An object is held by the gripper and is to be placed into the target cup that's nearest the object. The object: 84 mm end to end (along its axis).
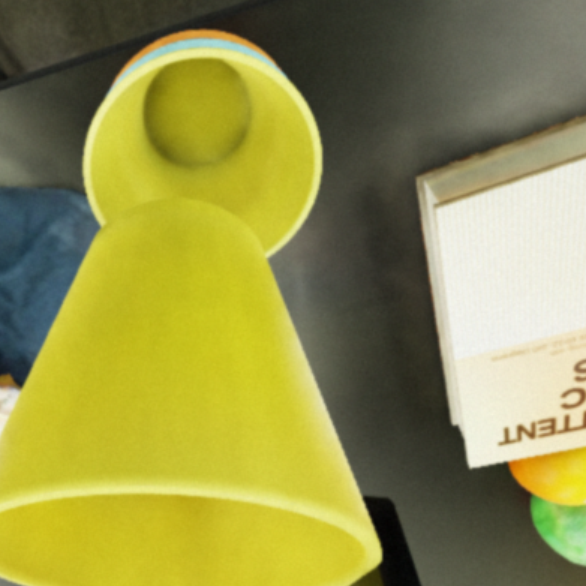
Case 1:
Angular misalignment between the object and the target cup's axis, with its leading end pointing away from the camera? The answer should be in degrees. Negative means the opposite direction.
-10
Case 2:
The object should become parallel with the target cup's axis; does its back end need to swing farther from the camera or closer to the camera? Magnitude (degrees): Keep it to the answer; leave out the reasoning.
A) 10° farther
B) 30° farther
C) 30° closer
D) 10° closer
D
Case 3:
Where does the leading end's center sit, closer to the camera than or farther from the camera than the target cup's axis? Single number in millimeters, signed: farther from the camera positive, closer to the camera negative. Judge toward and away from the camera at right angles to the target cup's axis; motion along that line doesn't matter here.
19.9
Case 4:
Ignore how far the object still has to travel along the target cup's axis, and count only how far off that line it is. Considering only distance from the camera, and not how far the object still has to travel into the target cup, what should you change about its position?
Move it closer to the camera
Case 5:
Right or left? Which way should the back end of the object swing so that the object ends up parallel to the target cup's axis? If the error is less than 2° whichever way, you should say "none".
none
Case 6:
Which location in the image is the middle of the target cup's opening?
[201, 180]
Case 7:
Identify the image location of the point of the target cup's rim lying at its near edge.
[202, 56]
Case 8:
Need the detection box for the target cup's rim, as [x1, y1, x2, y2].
[89, 59, 312, 272]
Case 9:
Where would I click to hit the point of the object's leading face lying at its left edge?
[89, 268]
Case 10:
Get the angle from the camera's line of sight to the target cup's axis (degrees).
23°
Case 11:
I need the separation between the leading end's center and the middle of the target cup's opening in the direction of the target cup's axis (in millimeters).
22.9 mm
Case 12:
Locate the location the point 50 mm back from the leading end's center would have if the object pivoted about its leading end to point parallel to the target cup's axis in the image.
[171, 386]
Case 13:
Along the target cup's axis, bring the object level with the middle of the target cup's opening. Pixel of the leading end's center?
[177, 233]
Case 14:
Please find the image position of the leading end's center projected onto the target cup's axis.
[203, 211]
